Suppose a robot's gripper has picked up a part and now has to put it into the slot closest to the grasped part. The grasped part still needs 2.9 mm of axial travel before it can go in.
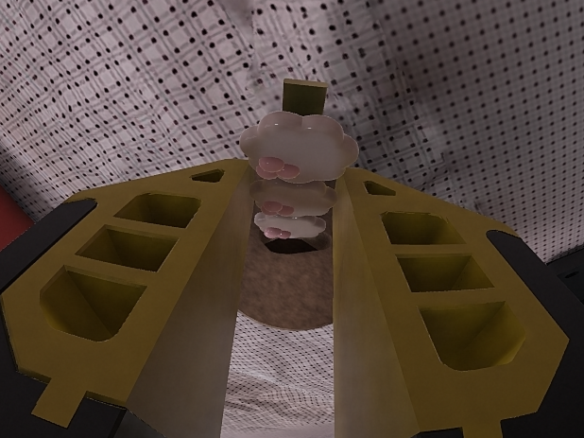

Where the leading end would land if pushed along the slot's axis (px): (288, 236)
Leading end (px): (288, 234)
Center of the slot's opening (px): (295, 237)
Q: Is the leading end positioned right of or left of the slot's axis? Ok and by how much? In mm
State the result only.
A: 2.2 mm left
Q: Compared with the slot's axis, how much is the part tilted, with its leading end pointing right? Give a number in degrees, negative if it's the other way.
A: 0.9
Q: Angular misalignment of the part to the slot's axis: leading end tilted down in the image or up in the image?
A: Down
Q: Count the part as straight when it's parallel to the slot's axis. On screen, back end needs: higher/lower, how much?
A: Lower, 4.7°
